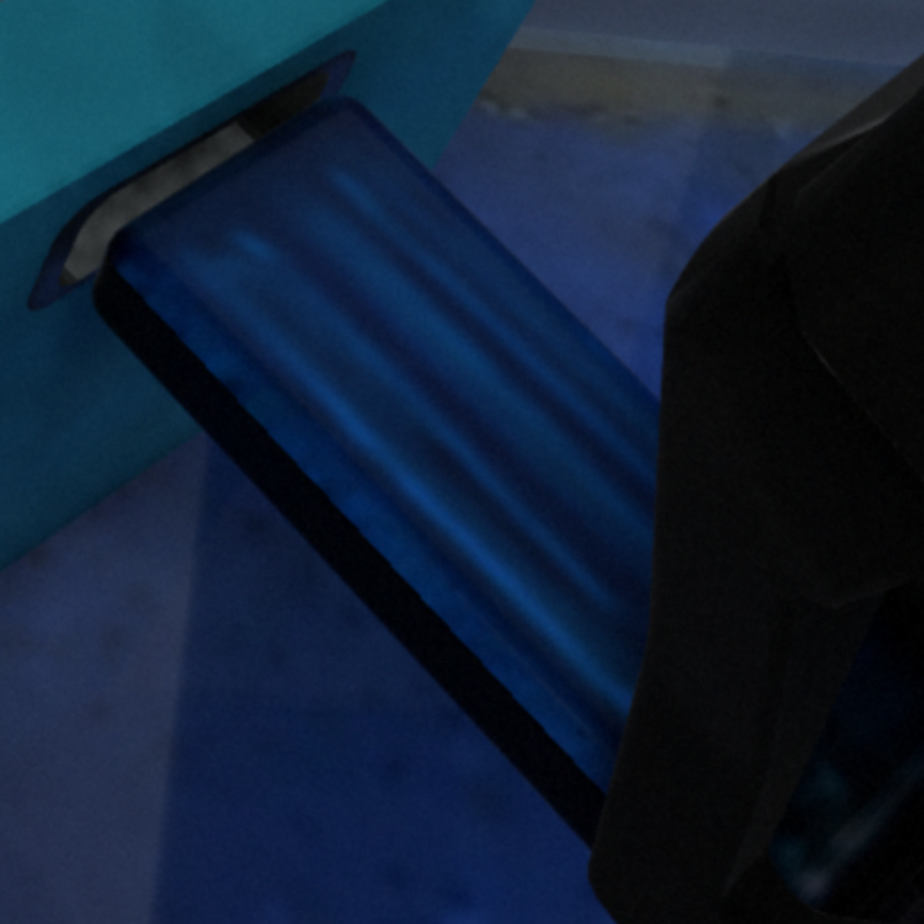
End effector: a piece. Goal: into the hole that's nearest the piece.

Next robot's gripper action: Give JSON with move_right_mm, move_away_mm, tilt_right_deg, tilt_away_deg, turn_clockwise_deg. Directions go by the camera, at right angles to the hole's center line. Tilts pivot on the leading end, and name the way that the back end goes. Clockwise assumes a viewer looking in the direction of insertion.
{"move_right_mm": -0.4, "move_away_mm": 0.1, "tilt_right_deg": 0, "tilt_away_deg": 1, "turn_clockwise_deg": 5}
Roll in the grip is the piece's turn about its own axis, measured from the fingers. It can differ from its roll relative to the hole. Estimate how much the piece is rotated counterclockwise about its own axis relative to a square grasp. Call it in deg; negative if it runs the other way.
2.5
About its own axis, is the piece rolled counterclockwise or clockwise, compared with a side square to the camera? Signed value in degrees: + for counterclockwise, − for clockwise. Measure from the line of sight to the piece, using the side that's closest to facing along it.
-33.8
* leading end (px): [211, 184]
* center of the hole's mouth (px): [197, 176]
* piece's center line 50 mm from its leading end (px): [666, 656]
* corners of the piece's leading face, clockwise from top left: [100, 228], [343, 72], [310, 144], [74, 300]
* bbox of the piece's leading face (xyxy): [74, 72, 343, 300]
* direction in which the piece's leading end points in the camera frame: [-0.67, -0.67, 0.32]
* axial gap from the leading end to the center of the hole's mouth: 1.3 mm
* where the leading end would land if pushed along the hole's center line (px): [200, 173]
